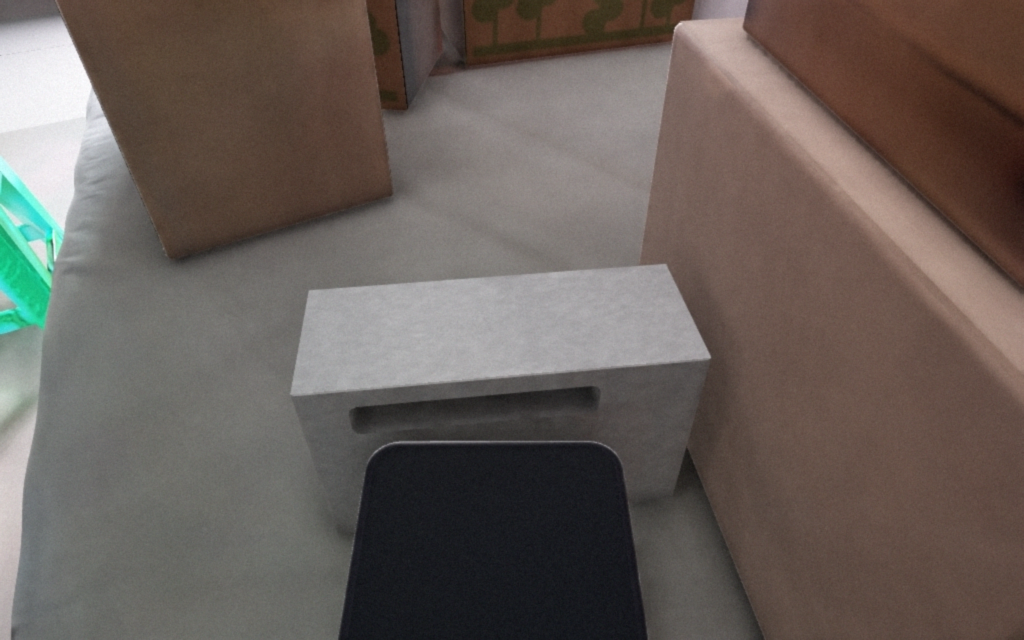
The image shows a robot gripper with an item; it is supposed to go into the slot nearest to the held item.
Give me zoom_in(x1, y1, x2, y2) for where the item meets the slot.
zoom_in(290, 190, 740, 640)
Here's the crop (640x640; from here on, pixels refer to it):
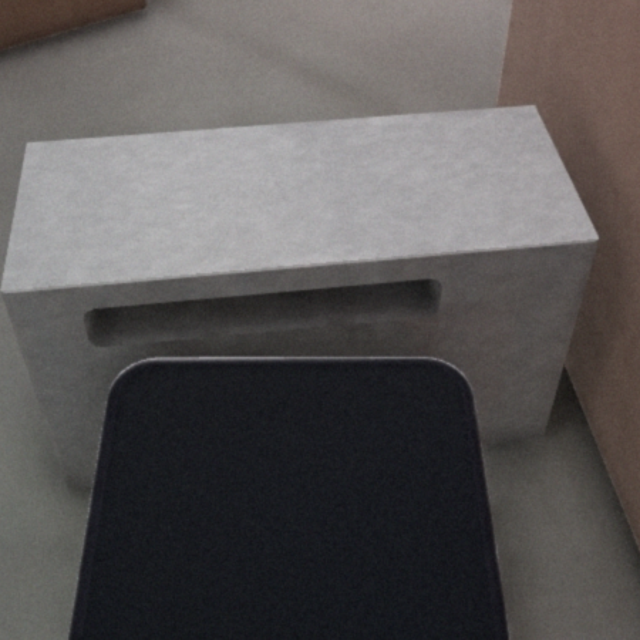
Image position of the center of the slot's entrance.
[266, 313]
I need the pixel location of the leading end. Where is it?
[291, 366]
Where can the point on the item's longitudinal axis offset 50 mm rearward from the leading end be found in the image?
[290, 601]
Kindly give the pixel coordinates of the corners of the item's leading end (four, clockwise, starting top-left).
[133, 354], [448, 353], [443, 377], [139, 378]
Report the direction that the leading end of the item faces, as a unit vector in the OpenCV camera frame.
[-0.01, -0.72, 0.69]
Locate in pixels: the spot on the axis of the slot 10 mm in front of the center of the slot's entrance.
[269, 348]
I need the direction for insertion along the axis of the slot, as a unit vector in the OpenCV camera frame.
[-0.12, -0.66, 0.74]
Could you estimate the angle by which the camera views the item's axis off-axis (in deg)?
57°
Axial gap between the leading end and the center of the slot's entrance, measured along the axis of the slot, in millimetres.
12.3 mm
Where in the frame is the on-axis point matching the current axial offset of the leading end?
[270, 356]
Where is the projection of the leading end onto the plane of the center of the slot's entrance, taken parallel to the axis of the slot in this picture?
[286, 322]
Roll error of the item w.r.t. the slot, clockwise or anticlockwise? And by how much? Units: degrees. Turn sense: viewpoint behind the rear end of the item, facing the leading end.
Clockwise, 1°
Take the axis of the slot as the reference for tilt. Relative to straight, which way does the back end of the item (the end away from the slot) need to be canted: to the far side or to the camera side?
Camera side
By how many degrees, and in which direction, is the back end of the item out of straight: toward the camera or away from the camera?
4°, away from the camera
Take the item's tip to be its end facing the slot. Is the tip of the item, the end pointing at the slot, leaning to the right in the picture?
Yes
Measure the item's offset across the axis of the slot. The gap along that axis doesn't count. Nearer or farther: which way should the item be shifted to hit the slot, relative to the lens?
Nearer
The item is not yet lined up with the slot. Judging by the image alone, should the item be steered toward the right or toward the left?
Toward the left
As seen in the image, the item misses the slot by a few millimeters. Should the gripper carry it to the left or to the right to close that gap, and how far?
To the left, 4.3 mm
